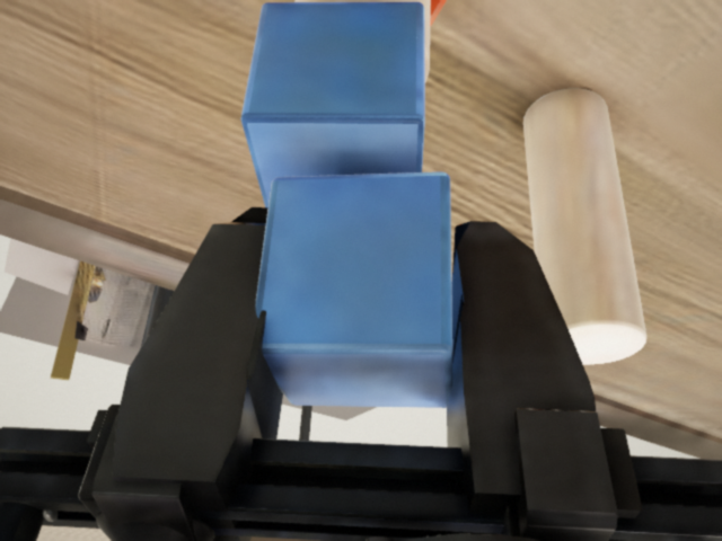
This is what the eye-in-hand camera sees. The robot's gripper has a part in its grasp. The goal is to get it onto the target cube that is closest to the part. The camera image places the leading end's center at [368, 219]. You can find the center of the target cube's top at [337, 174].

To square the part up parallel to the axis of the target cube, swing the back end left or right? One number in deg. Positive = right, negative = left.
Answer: 0

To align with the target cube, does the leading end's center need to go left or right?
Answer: left

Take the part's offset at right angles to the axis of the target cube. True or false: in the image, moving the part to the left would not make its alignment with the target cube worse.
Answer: True

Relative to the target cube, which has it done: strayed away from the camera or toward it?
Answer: away

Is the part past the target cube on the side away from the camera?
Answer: Yes

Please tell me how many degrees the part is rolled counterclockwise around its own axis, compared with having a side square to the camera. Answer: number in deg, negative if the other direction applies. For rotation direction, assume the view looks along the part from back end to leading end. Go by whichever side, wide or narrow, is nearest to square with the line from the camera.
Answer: 8

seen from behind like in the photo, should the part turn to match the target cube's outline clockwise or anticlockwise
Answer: clockwise

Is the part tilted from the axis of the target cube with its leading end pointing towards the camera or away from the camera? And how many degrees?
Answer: towards, 4 deg

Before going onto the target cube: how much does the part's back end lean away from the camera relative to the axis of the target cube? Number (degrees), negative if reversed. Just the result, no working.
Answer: 4

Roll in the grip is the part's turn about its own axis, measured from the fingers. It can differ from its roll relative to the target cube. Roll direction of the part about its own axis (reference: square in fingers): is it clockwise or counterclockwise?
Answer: counterclockwise
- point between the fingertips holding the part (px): [371, 259]
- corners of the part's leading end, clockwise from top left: [269, 174], [450, 168], [450, 256], [304, 258]
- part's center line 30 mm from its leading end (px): [360, 381]
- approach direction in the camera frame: [0.05, -0.86, 0.51]
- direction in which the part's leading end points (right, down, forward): [0.05, -0.89, 0.45]

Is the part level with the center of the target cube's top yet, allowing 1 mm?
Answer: no
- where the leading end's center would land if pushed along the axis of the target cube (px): [369, 194]
